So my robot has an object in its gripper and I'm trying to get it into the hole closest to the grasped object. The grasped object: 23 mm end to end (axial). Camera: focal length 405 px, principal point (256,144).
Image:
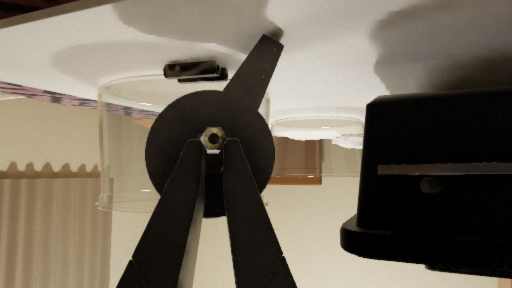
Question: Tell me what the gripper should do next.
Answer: Move the object 2.6 mm toward the bottom of the picture. Then slide it straight in.

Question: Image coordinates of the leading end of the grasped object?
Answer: (212,144)

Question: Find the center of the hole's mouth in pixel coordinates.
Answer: (211,153)

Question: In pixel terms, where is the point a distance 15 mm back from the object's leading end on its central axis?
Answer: (213,140)

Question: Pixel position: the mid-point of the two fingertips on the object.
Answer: (217,142)

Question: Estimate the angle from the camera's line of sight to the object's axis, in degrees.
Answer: 3

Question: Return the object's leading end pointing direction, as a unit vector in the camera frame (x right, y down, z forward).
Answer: [-0.12, 0.06, 0.99]

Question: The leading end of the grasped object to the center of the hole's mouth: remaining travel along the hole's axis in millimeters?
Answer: Hard to tell from nearly end-on: about 0 to 11 mm. A side view would settle it.

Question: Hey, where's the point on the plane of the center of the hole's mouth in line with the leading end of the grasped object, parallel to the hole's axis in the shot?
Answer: (212,145)

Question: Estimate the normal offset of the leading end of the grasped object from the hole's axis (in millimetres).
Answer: 2.6

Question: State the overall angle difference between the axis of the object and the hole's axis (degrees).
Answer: 1
